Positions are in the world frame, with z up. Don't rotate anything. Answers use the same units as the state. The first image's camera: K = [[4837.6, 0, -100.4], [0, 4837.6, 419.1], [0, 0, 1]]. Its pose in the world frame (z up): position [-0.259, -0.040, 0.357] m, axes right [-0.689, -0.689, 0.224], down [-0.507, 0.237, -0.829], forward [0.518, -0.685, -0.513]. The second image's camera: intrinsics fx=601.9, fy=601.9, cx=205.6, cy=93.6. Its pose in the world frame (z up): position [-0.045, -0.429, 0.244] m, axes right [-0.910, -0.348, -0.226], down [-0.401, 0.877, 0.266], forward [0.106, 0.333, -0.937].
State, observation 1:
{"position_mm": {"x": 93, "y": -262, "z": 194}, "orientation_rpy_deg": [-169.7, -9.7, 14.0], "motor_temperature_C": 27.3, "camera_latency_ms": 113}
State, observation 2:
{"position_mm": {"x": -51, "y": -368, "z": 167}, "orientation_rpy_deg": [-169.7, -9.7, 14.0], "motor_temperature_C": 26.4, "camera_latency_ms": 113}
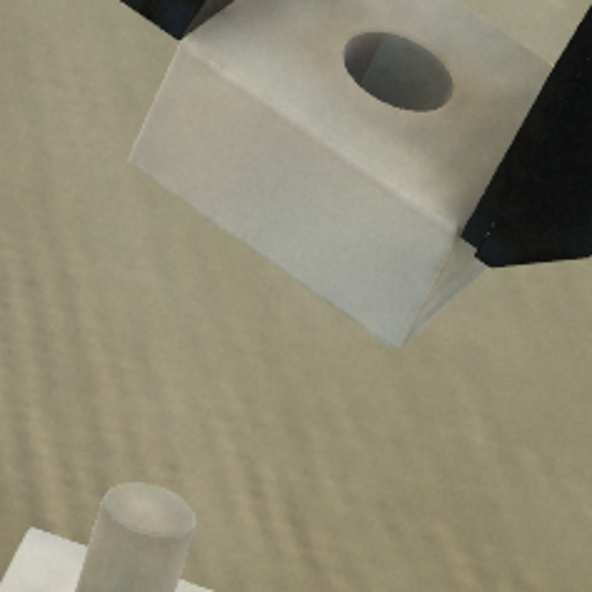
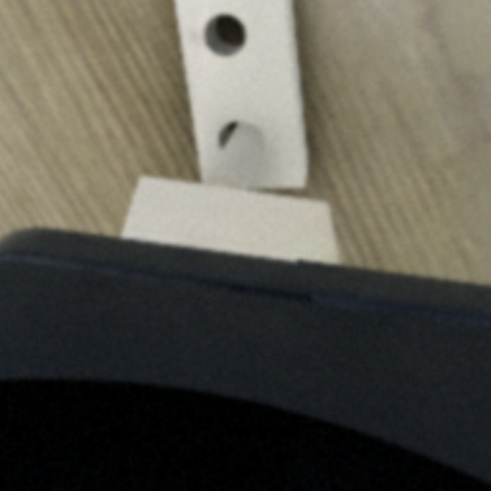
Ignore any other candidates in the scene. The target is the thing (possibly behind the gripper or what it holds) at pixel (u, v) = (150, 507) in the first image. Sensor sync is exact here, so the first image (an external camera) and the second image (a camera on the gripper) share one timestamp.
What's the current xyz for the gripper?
{"x": -51, "y": -368, "z": 167}
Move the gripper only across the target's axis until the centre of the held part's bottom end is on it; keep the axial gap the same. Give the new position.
{"x": -46, "y": -362, "z": 167}
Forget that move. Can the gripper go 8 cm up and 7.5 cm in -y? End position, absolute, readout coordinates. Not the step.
{"x": -51, "y": -443, "z": 247}
